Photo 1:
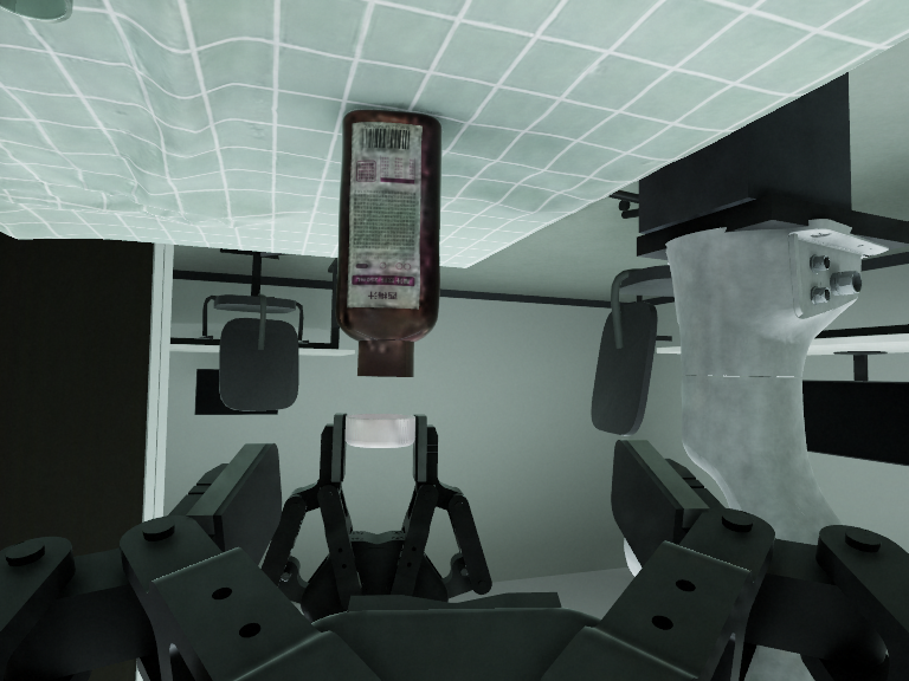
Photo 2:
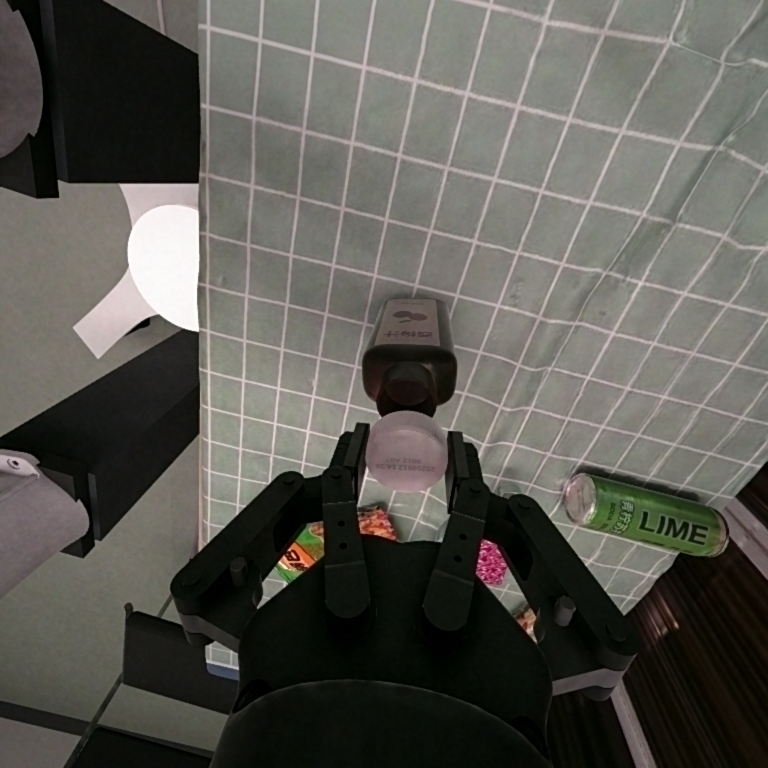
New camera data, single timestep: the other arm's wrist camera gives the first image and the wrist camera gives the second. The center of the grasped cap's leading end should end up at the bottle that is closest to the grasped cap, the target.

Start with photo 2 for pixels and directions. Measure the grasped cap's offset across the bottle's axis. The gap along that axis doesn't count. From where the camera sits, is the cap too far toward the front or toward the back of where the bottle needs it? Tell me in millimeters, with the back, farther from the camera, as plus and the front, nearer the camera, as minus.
+9.9 mm
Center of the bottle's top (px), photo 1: (385, 376)
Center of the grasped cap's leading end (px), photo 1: (380, 416)
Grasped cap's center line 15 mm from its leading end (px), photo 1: (380, 441)
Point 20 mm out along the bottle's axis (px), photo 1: (384, 409)
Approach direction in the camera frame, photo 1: [0.02, -1.00, 0.06]
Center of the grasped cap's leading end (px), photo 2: (407, 443)
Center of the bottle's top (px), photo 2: (406, 404)
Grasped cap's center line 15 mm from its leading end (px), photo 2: (405, 462)
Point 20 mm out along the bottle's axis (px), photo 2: (404, 424)
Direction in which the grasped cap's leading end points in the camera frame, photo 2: [0.10, -0.46, 0.88]
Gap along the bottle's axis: 23.4 mm
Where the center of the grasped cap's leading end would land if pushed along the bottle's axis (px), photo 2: (409, 419)
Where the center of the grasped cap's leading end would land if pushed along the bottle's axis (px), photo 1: (381, 376)
